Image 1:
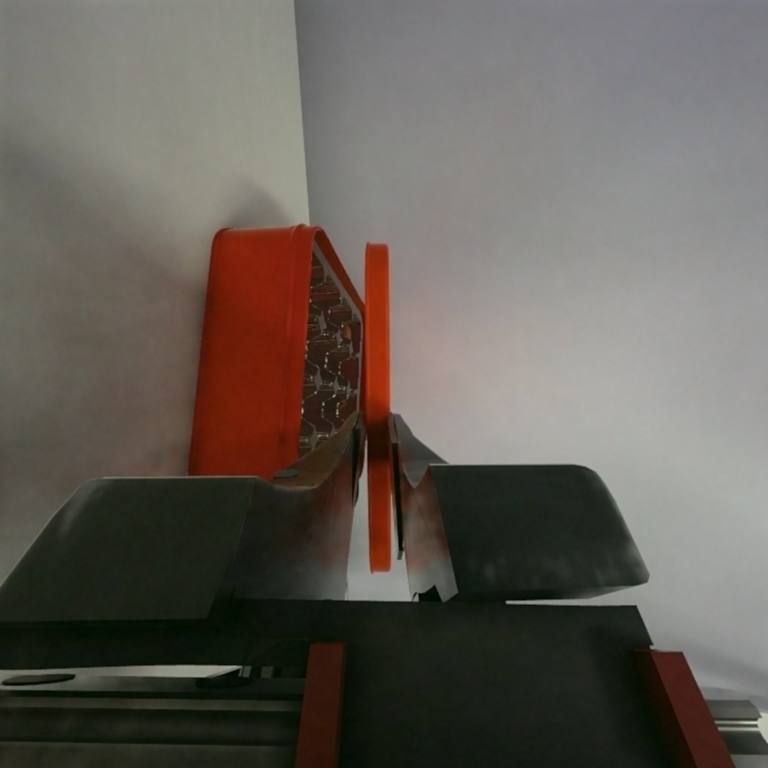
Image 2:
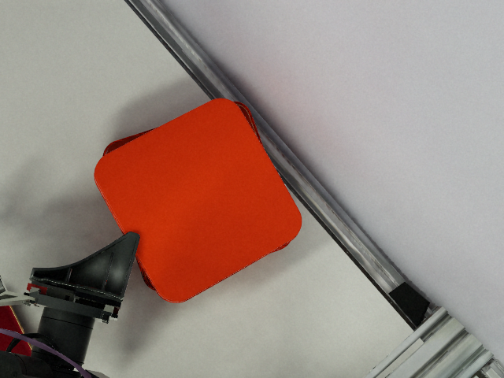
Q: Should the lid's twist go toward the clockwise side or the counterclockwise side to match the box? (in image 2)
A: clockwise
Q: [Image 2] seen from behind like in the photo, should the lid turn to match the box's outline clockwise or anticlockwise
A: clockwise
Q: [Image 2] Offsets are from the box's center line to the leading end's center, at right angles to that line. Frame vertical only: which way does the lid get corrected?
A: Toward the top
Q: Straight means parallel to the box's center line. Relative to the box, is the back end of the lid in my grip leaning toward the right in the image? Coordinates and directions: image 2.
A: Yes
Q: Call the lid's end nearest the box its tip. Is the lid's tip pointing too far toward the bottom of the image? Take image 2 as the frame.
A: Yes
